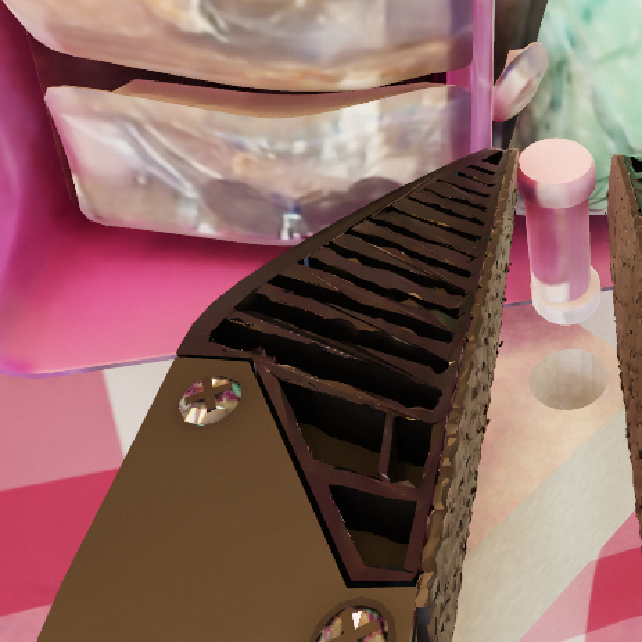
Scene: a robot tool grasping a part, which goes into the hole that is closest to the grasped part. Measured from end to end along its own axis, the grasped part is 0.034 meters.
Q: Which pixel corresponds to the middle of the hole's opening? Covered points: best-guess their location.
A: (568, 378)

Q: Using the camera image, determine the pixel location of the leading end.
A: (566, 300)

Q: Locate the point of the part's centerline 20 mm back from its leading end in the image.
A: (566, 220)

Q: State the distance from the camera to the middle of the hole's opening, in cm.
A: 15.5 cm

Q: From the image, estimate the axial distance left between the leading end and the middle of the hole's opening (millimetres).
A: 19.5

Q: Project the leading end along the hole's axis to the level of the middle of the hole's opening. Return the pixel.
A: (568, 376)

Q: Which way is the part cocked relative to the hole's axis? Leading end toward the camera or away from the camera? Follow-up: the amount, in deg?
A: 8° away

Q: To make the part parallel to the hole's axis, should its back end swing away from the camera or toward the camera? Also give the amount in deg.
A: 8° away

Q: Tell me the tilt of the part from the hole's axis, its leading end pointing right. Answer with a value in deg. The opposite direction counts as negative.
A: -1

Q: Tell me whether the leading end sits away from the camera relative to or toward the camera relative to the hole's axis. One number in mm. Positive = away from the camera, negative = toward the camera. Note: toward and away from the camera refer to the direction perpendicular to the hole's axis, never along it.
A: 0.4

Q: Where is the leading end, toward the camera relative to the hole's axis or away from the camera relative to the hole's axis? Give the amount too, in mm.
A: 0.4 mm away
